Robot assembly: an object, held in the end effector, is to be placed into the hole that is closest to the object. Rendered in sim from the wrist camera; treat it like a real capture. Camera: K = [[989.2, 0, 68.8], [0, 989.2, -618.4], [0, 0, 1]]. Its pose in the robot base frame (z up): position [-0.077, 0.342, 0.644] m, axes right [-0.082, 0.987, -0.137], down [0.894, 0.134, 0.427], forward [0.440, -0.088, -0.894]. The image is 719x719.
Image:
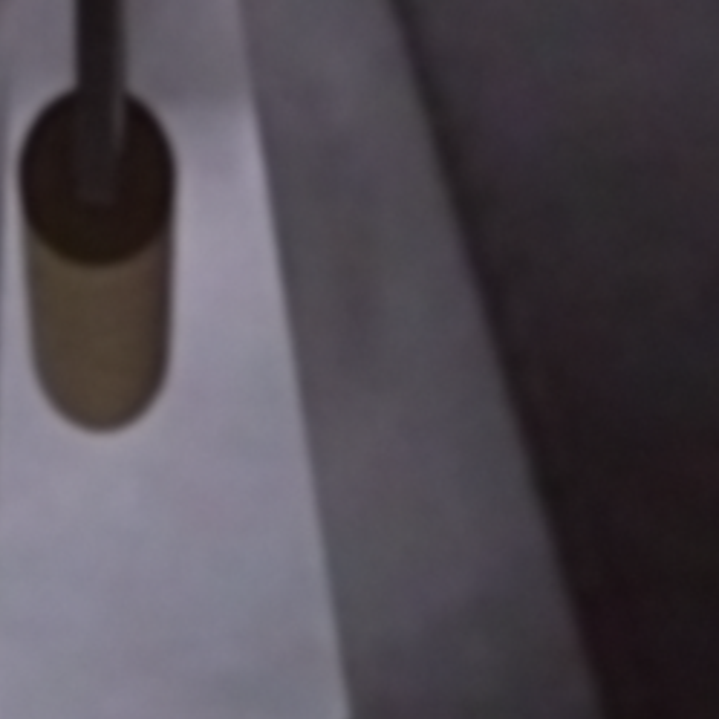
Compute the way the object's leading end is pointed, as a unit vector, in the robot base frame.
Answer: [1.00, 0.09, -0.02]
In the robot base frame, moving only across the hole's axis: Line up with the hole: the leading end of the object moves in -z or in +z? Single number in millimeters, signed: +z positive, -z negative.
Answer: -2.0
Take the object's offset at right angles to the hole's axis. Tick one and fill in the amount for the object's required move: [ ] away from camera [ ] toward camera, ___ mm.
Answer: Away from camera, 2.1 mm
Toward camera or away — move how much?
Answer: 2.1 mm away from the camera.
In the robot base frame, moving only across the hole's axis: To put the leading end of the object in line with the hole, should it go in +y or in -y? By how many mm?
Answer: -y, 0.5 mm
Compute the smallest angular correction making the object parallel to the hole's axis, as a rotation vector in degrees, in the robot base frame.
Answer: [0, -1, 1]
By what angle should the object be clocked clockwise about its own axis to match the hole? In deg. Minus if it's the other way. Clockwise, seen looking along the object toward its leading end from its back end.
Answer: -2
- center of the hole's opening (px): x=96, y=168
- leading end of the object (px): x=98, y=178
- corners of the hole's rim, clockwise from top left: x=75, y=140, x=121, y=144, x=118, y=198, x=70, y=193
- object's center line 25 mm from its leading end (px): x=98, y=72
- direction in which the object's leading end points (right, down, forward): [0.01, 0.90, 0.44]
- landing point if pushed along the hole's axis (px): x=98, y=186
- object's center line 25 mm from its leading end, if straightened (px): x=95, y=68
